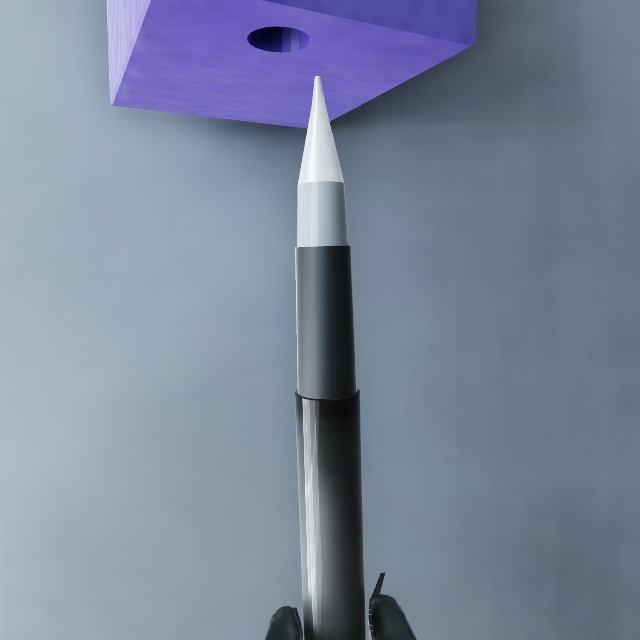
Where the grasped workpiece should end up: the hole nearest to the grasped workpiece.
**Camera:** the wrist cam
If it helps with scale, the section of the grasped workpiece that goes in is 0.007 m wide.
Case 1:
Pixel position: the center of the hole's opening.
[279, 40]
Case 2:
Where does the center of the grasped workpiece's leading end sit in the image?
[317, 77]
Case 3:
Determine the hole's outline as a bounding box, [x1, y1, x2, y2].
[247, 26, 310, 52]
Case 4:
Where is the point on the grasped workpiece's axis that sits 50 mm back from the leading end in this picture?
[328, 417]
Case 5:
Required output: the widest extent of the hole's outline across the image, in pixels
63 px
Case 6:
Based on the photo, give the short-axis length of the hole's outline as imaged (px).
26 px
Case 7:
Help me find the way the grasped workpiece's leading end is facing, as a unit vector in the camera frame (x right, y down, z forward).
[-0.03, -0.99, -0.12]
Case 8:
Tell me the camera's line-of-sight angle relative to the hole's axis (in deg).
69°
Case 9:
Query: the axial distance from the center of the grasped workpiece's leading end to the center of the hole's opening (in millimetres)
5 mm
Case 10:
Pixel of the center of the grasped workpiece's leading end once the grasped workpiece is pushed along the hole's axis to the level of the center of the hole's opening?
[317, 40]
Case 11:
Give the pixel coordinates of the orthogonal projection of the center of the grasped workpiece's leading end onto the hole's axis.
[279, 76]
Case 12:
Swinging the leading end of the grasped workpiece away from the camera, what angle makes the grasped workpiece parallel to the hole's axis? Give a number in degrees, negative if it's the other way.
1
